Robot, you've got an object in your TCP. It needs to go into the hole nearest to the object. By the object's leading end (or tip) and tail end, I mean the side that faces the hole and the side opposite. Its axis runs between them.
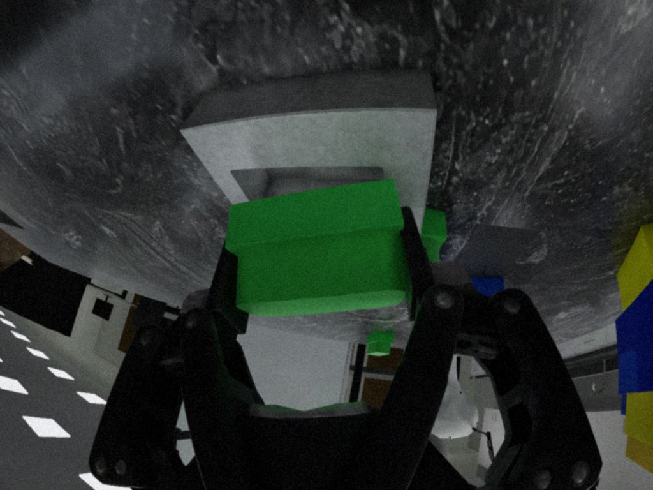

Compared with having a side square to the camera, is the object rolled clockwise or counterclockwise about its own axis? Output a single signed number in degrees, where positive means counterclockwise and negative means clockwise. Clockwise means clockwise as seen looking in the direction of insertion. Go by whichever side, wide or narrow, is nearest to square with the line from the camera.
11.0
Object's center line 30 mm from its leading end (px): (319, 283)
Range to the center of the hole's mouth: 12.4 cm
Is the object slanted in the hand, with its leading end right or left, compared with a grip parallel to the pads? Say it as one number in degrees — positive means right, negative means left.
0.0
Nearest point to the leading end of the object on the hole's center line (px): (303, 212)
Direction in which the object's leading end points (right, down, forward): [-0.06, -0.91, 0.41]
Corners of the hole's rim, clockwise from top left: (229, 170), (383, 166), (385, 217), (257, 212)
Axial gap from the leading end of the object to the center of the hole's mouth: 10.2 mm
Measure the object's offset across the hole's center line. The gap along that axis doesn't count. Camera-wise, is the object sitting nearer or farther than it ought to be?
nearer
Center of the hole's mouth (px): (308, 193)
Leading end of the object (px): (316, 211)
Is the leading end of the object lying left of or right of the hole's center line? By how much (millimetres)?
Right, 5.0 mm
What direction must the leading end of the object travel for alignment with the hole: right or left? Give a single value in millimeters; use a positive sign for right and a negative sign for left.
-5.0
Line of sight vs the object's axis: 59.2 degrees
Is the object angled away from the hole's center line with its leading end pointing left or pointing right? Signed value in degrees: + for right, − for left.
-13.5
